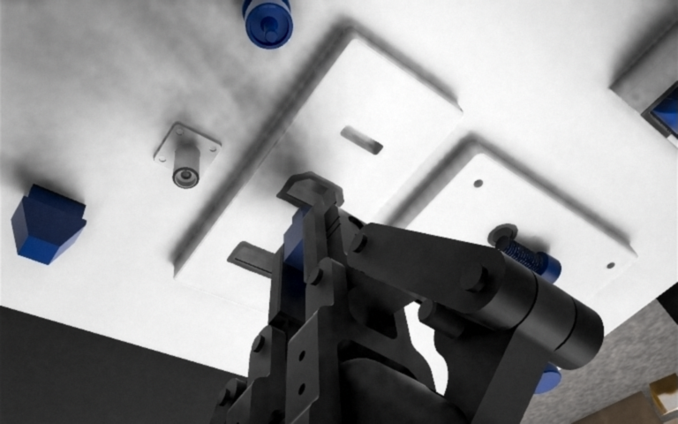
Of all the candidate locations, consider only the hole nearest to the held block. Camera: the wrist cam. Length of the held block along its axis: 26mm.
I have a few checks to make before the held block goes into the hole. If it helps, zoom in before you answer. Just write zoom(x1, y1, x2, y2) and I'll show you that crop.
zoom(260, 150, 380, 270)
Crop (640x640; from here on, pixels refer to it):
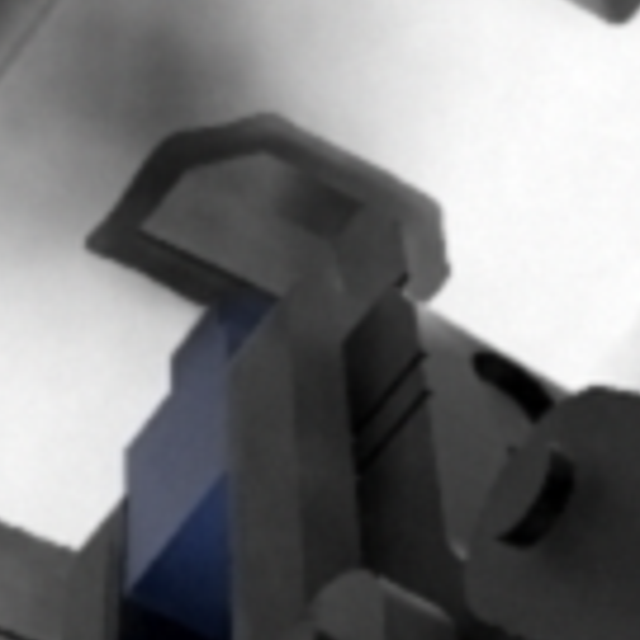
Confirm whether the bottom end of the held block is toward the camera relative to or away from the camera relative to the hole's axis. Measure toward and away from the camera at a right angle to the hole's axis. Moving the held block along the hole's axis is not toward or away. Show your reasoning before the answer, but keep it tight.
Leading end at [303, 370], hole at [291, 239]
Gap along the axis ≈ 5.1 mm
Pushed straight in, it lands at [293, 324]
Its miss has a component of 82.8 px away from the camera
Scale that way ≈ 11.41 px/mm
Offset = 82.8 / 11.41 = 7.3 mm
=> away
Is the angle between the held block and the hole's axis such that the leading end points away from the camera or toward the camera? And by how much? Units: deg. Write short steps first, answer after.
If it were straight, the held block would be seen about 40° from end-on
It's seen about 33° from end-on
Its rear end leans 40 - 33 = 7° toward the camera, so its leading end points away from the camera
=> away, 7 degrees
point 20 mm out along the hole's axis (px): [332, 428]
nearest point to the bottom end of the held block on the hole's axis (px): [301, 285]
